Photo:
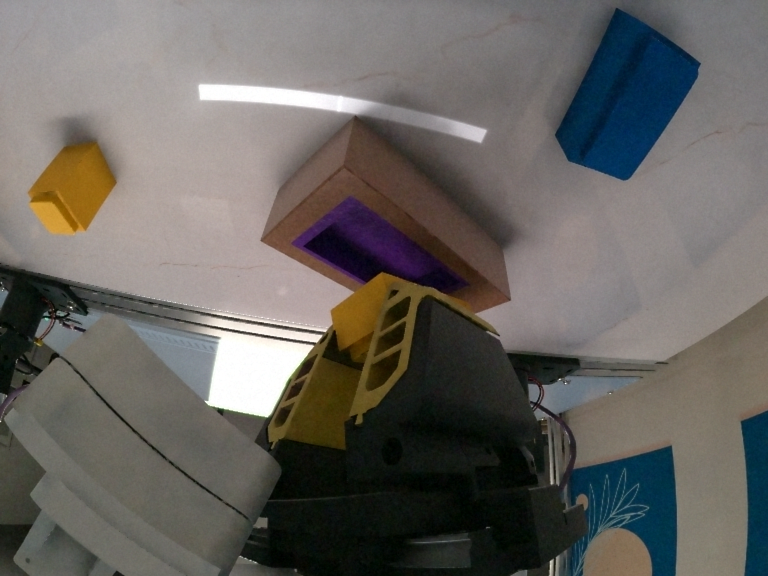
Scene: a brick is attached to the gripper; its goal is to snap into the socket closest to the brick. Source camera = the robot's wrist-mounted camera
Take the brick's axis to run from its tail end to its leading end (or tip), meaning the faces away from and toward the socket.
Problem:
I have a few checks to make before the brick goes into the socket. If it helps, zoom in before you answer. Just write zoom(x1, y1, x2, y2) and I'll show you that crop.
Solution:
zoom(120, 110, 470, 460)
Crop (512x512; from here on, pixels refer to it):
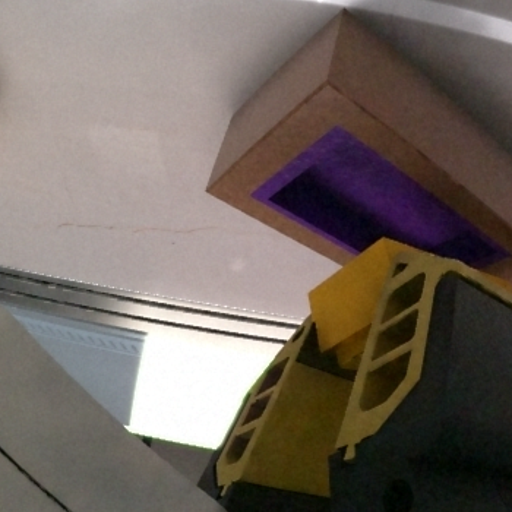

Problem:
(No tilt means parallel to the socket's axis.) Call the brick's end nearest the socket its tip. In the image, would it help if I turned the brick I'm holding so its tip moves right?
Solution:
Yes

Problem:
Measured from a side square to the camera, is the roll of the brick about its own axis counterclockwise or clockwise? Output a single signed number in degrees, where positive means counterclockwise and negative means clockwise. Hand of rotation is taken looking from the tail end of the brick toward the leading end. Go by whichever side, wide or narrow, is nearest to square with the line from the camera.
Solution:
35

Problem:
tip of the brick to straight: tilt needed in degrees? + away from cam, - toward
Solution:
+3°

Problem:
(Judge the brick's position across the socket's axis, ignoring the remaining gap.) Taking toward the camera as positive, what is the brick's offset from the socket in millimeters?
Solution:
-10 mm

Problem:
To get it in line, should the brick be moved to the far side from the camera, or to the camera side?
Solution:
To the camera side, 10 mm.

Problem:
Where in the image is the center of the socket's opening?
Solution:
(388,226)

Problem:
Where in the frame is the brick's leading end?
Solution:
(418,287)

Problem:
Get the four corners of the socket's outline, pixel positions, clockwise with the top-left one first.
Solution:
(267,199), (345,140), (498,251), (418,285)

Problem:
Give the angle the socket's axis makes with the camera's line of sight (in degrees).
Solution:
54°

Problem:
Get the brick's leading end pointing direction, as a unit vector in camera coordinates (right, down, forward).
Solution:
[-0.22, -0.85, 0.48]

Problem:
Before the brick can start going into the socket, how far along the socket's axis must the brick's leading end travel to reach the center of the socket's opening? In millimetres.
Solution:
15 mm

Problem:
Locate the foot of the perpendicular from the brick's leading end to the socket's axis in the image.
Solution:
(386,268)

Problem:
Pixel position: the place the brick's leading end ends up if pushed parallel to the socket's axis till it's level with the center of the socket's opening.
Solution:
(419,246)
